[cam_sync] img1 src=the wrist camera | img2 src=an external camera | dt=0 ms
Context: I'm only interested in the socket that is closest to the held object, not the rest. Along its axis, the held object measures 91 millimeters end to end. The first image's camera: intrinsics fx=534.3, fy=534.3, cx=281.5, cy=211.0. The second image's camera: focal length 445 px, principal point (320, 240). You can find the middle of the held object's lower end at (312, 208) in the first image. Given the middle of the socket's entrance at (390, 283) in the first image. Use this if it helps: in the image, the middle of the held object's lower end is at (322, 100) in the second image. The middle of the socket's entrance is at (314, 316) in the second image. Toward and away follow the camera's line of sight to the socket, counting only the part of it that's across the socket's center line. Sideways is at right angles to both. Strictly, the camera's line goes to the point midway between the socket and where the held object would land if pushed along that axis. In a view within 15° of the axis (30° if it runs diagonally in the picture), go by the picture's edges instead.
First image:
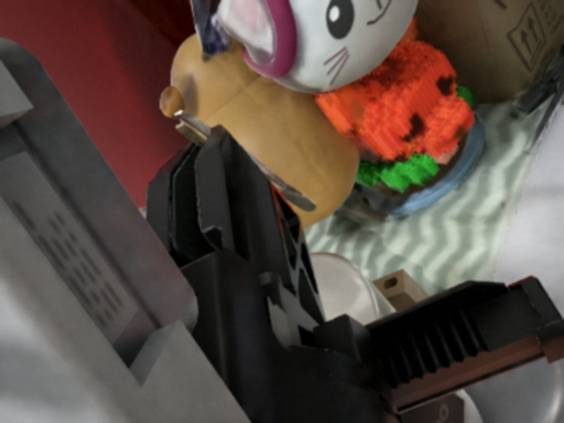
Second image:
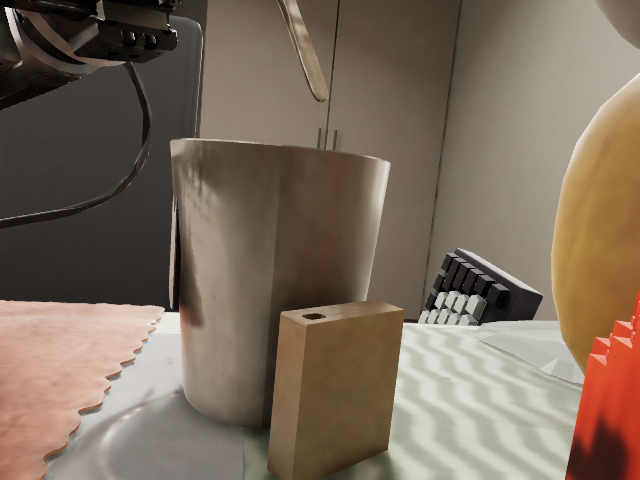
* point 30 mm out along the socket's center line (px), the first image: (355, 250)
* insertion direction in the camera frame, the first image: [0.64, 0.57, 0.52]
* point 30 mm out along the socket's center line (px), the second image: (323, 221)
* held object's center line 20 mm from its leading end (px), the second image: (300, 40)
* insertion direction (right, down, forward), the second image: [-0.10, 0.99, 0.13]
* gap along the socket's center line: 65.4 mm
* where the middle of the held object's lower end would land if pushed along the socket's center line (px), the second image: (302, 314)
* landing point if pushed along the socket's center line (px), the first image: (394, 286)
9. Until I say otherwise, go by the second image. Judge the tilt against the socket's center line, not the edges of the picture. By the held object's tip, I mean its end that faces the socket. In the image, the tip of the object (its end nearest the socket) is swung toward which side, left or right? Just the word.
right
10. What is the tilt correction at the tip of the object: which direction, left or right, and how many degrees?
Left, 24°
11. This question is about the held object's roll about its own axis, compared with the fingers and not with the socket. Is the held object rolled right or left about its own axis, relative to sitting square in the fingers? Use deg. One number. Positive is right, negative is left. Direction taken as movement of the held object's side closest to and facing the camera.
-10
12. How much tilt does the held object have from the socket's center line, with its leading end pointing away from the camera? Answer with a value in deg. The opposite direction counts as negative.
-14
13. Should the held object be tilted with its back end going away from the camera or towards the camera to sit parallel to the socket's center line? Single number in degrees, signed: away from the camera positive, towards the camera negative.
-14
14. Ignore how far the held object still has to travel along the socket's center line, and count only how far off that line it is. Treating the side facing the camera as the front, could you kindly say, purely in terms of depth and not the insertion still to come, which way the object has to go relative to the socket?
Toward the front
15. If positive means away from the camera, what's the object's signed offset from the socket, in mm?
+1.1 mm
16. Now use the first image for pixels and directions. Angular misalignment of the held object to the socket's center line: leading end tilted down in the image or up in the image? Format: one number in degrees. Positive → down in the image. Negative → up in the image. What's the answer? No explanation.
-5
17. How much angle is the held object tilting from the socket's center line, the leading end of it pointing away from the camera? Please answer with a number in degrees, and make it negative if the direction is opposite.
28
